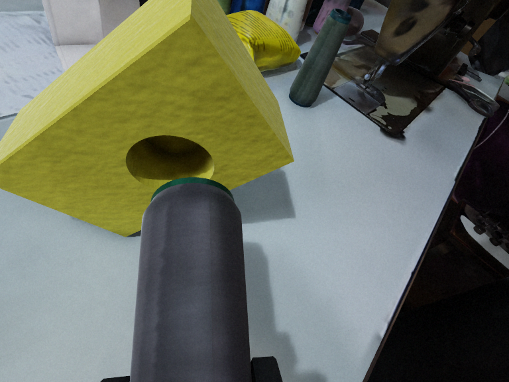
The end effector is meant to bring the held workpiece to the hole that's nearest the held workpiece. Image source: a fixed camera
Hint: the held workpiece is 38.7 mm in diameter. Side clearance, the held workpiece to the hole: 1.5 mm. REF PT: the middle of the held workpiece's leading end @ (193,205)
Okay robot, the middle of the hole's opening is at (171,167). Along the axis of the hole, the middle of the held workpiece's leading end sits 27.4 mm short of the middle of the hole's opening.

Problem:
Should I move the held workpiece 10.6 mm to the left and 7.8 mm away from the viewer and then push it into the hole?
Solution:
Not yet. Tilt the held workpiece's rear end 5.6 deg away from the viewer, pivoting on its leading end. Then make that move, and slide it straight in.
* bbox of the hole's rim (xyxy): [125, 135, 214, 191]
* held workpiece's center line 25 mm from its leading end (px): (193,259)
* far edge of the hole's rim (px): (171,191)
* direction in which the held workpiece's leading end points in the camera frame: [-0.15, -0.75, 0.65]
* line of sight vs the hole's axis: 49.1 deg
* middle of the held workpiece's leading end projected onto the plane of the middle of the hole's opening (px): (194,158)
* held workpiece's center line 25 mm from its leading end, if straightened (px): (192,262)
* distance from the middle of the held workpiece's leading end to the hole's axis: 13.2 mm
